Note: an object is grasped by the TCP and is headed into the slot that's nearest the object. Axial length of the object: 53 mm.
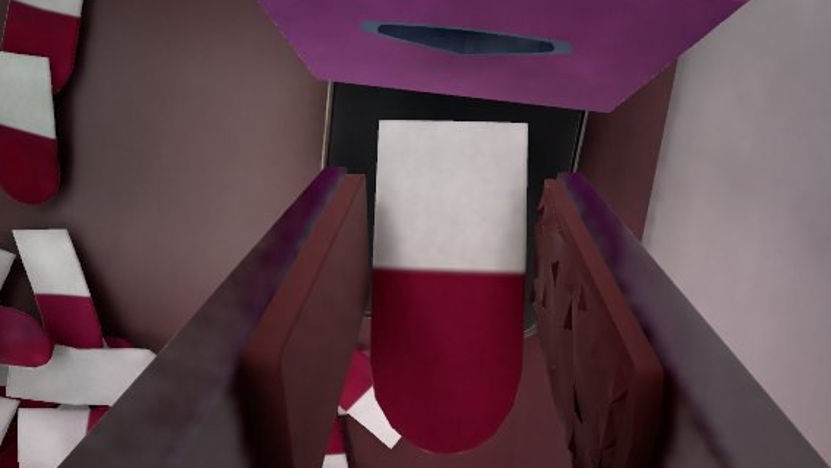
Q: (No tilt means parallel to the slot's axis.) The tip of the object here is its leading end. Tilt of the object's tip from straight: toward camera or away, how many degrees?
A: Toward, 2°
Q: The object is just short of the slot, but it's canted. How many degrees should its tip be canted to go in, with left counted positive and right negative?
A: -6°
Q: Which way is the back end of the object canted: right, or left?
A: It's canted right.
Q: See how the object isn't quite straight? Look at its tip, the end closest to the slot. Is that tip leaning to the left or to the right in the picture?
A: Left
